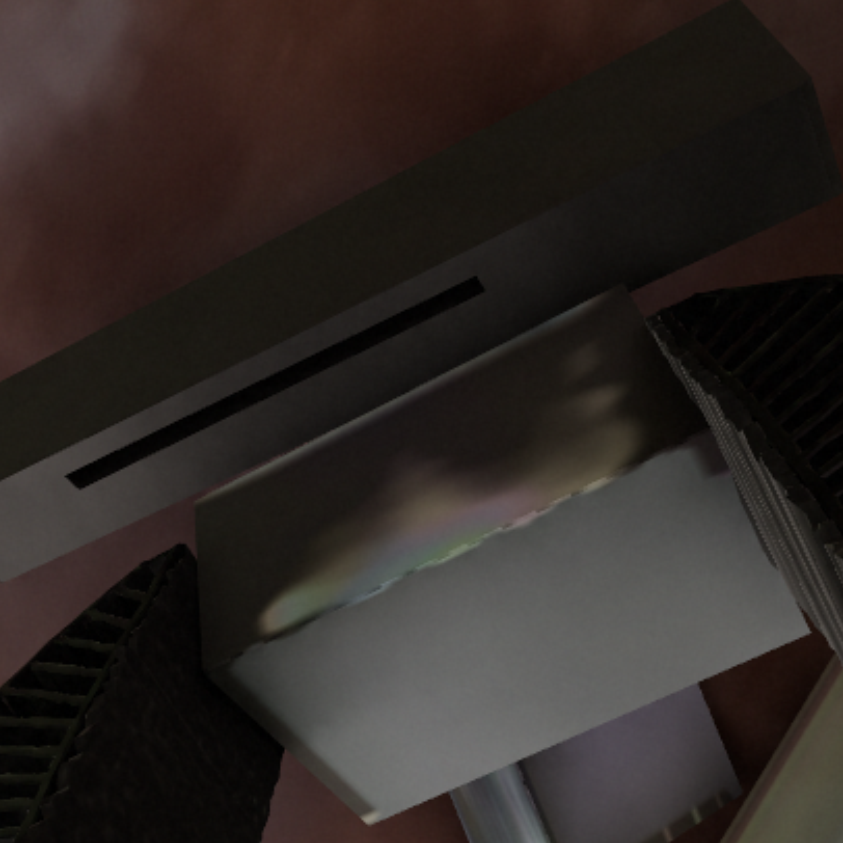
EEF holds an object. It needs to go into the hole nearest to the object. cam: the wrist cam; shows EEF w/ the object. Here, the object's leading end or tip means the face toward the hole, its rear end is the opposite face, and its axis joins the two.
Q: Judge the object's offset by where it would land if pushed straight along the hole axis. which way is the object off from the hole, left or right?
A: right

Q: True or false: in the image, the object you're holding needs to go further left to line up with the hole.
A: True

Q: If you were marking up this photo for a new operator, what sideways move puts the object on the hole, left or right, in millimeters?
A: Left, 16.1 mm

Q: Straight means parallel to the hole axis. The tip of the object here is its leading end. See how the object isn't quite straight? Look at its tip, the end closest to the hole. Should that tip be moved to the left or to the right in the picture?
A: Right
